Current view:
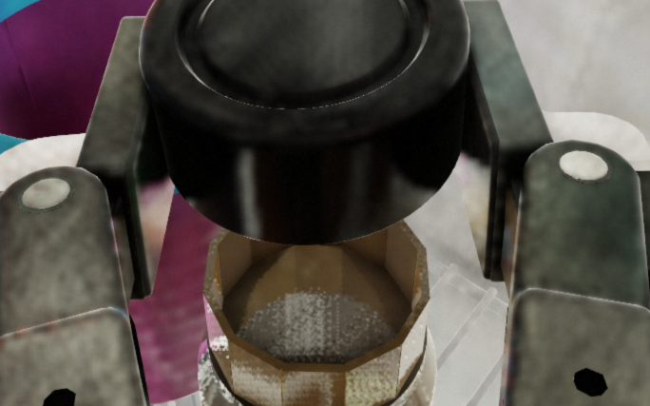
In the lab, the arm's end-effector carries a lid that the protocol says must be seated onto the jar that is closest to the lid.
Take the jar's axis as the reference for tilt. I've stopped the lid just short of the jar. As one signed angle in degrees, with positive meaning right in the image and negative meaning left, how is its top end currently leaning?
-3°
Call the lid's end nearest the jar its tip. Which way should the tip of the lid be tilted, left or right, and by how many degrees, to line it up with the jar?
Left, 3 degrees
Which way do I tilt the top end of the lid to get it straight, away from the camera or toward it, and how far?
Away from the camera, 2 degrees
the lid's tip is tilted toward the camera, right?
no
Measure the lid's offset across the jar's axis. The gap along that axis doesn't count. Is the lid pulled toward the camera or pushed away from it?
pushed
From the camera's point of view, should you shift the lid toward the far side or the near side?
The near side
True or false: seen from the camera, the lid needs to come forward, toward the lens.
True
